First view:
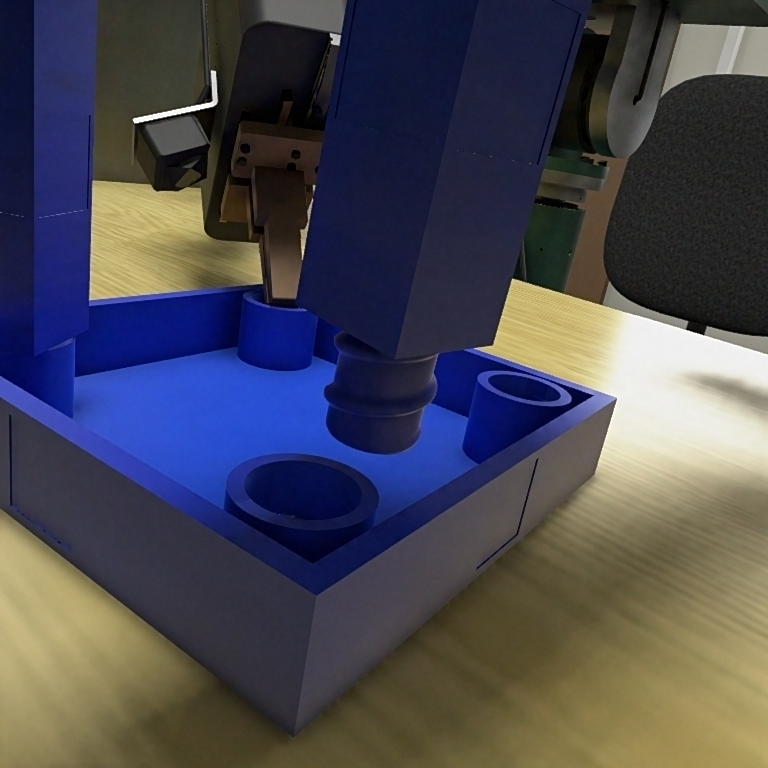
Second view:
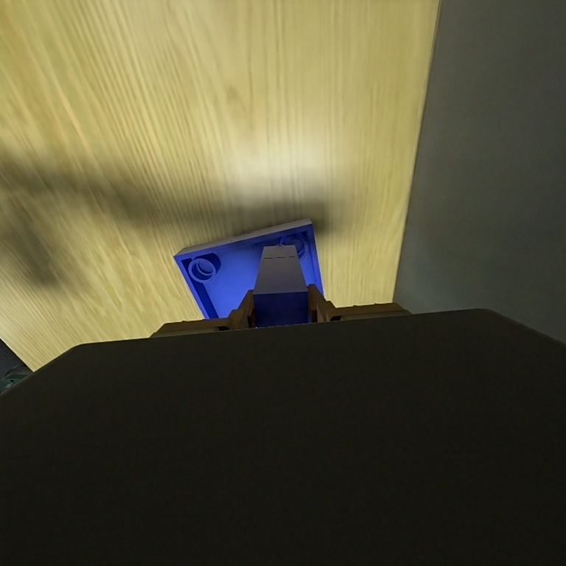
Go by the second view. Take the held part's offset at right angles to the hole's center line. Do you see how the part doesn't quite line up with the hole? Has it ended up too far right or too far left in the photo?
It's ended up too far left.
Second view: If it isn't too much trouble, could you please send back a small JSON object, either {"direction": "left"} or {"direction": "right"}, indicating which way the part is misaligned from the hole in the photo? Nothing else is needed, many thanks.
{"direction": "left"}
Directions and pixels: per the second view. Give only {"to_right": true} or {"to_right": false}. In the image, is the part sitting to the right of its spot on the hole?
{"to_right": false}
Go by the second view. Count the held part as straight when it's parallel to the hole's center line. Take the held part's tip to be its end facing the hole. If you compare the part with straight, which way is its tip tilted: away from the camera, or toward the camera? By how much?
Away from the camera, 3 degrees
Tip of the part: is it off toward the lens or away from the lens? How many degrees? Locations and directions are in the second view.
Away from the lens, 3°
